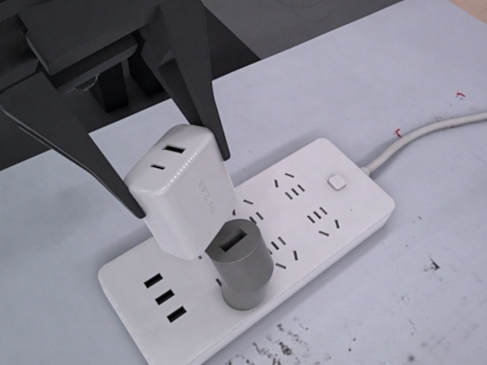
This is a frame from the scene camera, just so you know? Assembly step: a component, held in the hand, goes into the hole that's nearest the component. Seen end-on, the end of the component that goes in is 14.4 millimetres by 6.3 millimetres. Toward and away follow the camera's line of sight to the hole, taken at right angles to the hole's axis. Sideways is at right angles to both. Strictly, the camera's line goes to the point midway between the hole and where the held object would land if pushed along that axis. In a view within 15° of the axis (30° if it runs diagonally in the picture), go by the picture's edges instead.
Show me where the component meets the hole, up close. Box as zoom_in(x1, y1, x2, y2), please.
zoom_in(150, 180, 290, 320)
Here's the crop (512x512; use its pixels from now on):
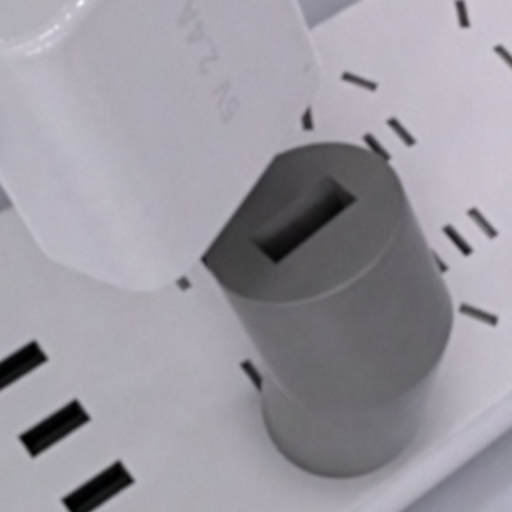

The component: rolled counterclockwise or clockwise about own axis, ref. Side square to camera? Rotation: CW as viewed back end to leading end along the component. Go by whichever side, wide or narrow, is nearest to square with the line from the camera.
counterclockwise

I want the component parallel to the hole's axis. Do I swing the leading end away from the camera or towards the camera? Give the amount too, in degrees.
towards, 4 deg

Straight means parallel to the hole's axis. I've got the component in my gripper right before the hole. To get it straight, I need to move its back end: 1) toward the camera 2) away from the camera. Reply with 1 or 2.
2

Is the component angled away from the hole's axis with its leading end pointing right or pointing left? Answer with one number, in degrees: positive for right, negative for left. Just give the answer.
-2

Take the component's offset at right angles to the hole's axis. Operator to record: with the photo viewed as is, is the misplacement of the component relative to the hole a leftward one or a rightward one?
Leftward

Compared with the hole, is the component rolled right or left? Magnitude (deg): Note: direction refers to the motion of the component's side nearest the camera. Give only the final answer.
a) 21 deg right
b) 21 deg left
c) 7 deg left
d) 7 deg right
a

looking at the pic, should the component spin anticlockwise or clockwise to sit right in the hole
clockwise

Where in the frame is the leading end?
(217, 221)

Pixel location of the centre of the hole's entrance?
(302, 218)

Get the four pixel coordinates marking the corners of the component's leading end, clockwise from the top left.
(228, 182), (255, 191), (205, 261), (178, 251)

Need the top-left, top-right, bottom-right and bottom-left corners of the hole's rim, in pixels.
(246, 238), (327, 174), (358, 199), (276, 265)

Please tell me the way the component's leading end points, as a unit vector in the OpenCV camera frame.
[0.25, 0.69, 0.68]

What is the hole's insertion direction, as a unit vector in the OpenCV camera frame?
[0.31, 0.72, 0.62]

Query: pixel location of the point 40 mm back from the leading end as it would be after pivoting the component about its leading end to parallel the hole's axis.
(116, 41)

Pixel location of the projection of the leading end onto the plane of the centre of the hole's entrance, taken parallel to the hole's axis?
(227, 239)

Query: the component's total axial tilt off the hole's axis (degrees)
5 deg
